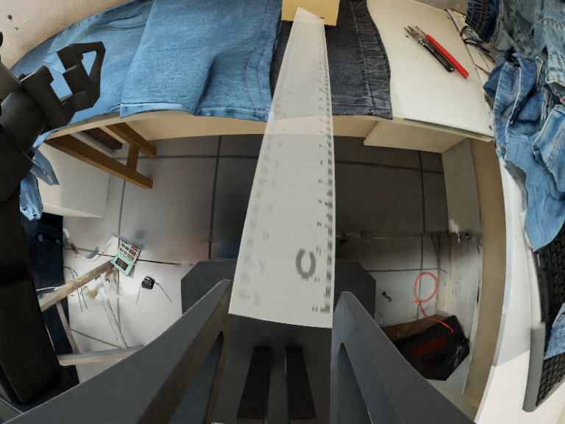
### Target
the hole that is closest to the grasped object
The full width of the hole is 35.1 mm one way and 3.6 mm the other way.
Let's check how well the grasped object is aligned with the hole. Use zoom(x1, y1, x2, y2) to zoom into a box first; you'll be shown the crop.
zoom(250, 0, 350, 100)
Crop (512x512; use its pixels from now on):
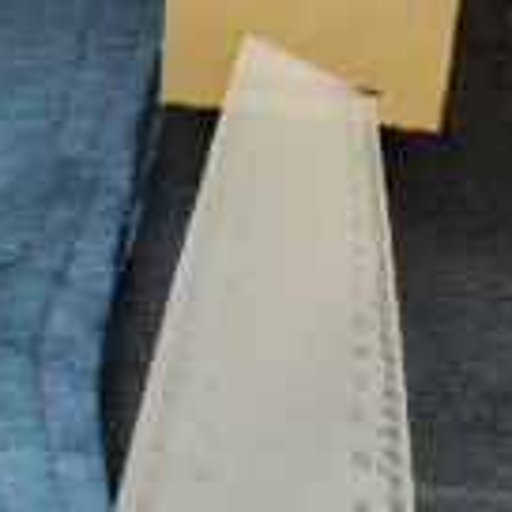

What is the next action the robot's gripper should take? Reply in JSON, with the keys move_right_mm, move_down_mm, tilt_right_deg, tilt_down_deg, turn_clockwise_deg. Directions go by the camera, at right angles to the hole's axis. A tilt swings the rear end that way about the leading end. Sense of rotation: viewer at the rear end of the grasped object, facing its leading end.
{"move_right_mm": -0.2, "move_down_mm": 6.1, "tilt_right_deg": 2, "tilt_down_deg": -5, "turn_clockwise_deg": -23}
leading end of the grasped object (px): x=309, y=68
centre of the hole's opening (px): x=306, y=88
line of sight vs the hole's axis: 9.1°

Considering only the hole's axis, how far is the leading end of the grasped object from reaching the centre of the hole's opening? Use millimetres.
Can't tell exactly from nearly end-on: about 1 to 35 mm. A side view would help.
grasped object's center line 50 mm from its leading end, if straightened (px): x=315, y=101
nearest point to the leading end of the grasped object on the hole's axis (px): x=307, y=91
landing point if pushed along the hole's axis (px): x=308, y=65
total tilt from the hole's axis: 5.6°
